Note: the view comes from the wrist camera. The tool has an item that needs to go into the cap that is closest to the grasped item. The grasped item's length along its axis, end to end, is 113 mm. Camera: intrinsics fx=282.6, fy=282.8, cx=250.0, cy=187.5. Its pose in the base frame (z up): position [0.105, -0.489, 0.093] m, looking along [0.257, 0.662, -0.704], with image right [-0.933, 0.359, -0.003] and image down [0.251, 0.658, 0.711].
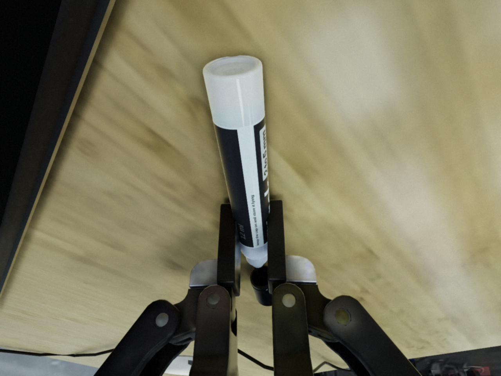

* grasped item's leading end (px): (257, 269)
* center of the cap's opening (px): (261, 276)
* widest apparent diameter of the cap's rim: 21 px
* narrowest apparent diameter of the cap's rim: 19 px
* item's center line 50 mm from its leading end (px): (249, 209)
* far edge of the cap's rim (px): (258, 267)
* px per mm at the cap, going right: 1.6
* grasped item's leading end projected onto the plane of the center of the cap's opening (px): (262, 281)
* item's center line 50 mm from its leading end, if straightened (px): (233, 214)
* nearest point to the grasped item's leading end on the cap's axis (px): (256, 264)
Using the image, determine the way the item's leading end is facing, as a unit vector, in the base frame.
[0.27, 0.96, 0.04]
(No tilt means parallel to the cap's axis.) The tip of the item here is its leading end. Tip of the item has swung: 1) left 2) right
1
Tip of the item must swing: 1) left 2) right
2
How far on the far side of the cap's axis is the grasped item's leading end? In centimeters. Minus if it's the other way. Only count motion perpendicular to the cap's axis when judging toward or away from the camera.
-0.30
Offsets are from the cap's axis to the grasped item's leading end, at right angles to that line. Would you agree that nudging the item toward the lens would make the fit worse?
Yes
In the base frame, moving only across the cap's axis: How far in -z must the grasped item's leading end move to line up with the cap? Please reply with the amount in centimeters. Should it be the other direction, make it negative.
0.31
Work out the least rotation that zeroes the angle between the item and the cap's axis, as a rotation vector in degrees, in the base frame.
[-2, 0, 8]
